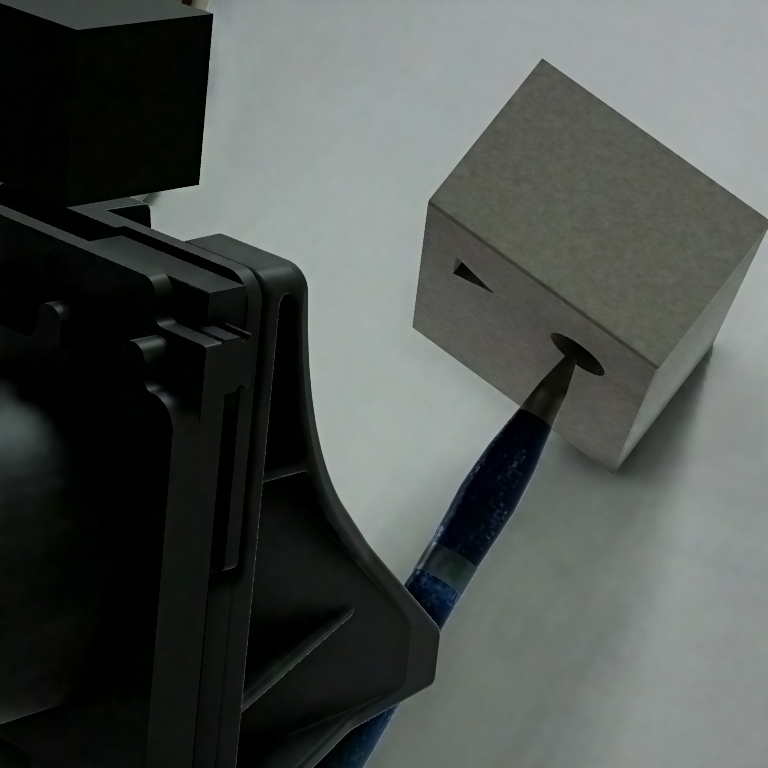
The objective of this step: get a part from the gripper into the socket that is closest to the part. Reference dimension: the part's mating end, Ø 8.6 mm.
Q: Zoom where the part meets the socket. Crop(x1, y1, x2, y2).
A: crop(460, 290, 650, 480)
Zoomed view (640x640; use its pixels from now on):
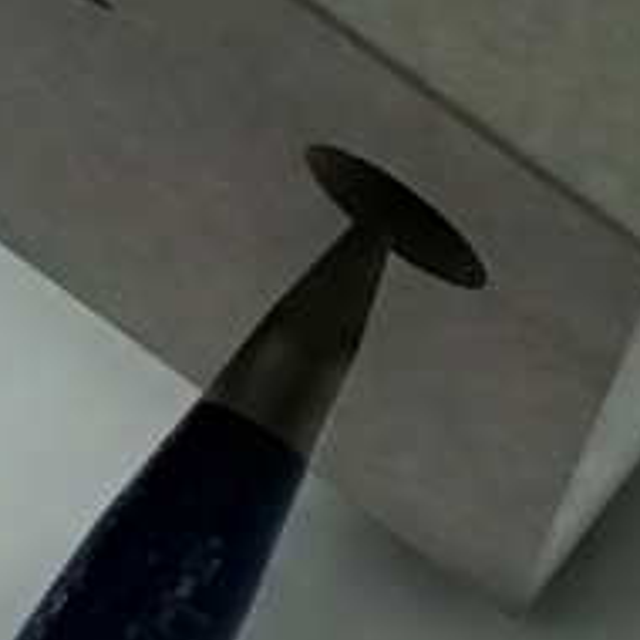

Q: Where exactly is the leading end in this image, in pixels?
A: [375, 229]

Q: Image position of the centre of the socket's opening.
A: [395, 216]

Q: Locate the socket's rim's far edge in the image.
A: [377, 240]

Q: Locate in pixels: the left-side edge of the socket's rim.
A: [306, 147]

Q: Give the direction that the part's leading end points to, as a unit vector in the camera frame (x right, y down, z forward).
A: [0.51, -0.84, 0.19]

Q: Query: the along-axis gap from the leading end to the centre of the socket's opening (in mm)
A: 0 mm

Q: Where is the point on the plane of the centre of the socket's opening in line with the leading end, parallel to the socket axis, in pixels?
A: [377, 226]

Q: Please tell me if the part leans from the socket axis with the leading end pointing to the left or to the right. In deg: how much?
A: Left, 7°

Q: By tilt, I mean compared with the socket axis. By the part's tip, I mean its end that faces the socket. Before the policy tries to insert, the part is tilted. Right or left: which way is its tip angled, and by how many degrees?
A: Left, 7 degrees

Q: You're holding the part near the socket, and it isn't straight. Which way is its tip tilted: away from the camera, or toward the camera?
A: toward

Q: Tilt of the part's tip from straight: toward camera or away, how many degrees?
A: Toward, 2°

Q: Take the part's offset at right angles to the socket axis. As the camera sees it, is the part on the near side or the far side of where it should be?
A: the far side
